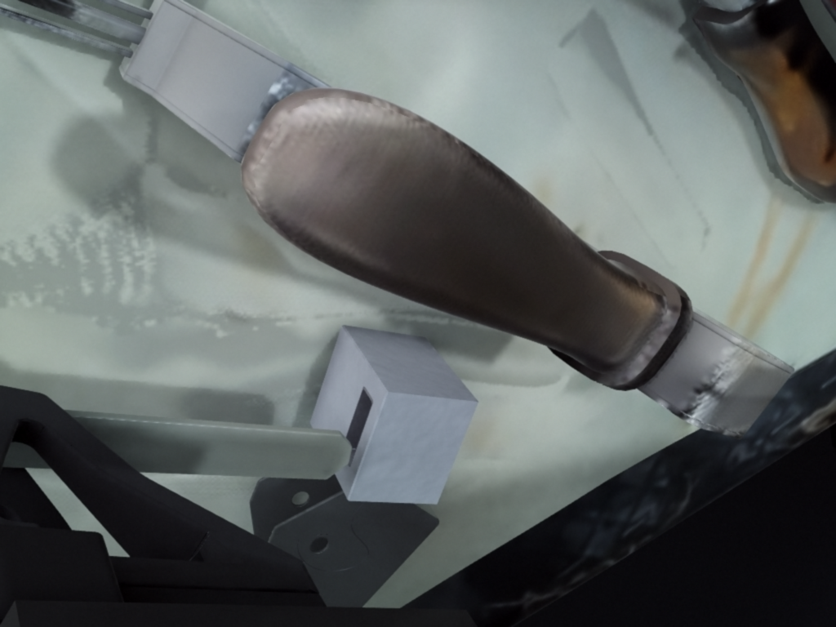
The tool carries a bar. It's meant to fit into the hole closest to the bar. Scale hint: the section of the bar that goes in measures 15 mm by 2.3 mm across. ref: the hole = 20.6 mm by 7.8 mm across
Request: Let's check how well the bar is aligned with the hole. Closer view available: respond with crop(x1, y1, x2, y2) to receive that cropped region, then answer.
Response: crop(150, 270, 470, 590)
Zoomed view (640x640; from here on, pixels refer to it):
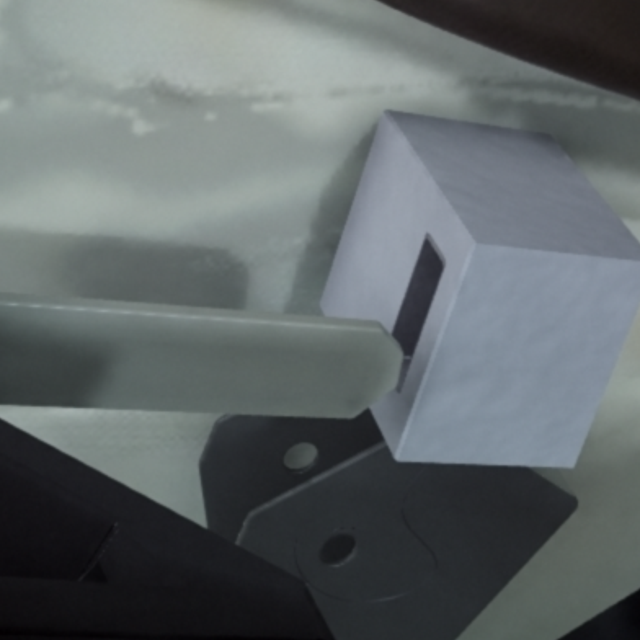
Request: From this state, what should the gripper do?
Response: Swing the bar's tail end 2 deg to the far side, pivoting on its leading end. Twist it 4 deg counterclockwise, as seen from its tail end. Shift the bar 7.9 mm toward the top of the picture and 9.7 mm to the far side. Then slide it straight in.
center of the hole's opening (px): [413, 313]
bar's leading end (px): [399, 370]
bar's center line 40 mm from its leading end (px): [104, 351]
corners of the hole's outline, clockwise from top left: [426, 236], [444, 265], [400, 389], [383, 358]
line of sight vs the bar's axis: 63 deg
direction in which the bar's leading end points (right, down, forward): [0.85, 0.14, 0.50]
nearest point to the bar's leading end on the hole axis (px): [375, 309]
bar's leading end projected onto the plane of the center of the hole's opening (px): [438, 373]
